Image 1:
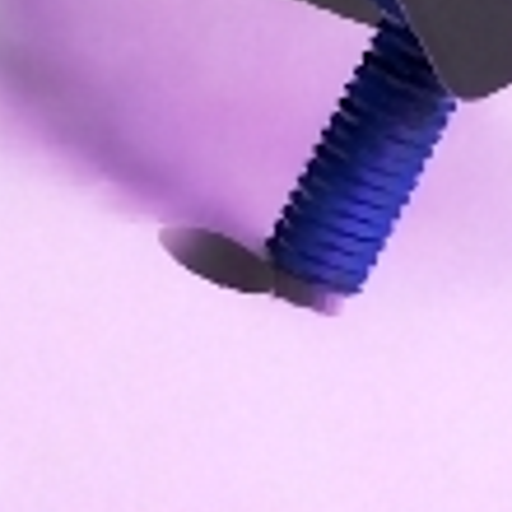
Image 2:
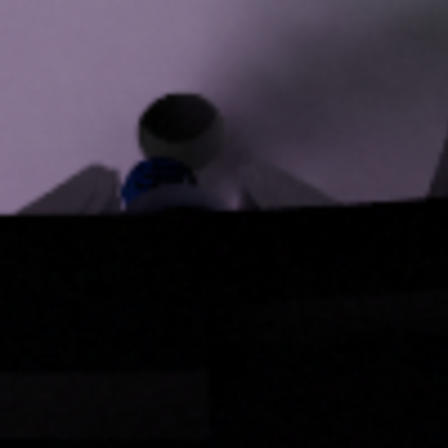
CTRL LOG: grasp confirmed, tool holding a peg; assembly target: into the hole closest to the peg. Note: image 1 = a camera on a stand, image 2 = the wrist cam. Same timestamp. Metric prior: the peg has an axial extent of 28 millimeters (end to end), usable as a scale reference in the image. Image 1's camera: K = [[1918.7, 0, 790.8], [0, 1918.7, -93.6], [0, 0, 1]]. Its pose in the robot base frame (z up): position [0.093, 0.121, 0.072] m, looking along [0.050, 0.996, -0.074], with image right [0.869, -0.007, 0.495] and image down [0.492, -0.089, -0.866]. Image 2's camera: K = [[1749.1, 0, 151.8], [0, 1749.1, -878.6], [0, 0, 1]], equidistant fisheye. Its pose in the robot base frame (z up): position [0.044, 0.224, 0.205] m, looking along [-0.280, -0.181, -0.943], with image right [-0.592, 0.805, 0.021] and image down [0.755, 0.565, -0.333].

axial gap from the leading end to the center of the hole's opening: 1.9 mm
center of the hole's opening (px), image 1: [218, 256]
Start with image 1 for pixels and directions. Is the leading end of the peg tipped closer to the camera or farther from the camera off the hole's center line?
closer
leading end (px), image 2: [159, 190]
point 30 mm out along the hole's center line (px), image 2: [194, 209]
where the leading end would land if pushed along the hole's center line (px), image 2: [159, 185]
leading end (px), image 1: [312, 268]
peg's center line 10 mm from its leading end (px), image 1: [374, 147]
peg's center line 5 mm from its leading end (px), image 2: [163, 203]
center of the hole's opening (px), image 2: [181, 133]
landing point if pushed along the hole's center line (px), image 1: [299, 291]
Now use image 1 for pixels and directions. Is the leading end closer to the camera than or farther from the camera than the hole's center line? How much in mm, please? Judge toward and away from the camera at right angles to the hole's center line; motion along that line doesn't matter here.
1.0 mm farther
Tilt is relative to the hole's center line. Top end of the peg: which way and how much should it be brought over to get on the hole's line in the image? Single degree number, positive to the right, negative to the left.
1.8°
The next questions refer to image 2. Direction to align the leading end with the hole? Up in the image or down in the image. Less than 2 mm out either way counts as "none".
up
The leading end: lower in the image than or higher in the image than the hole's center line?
lower
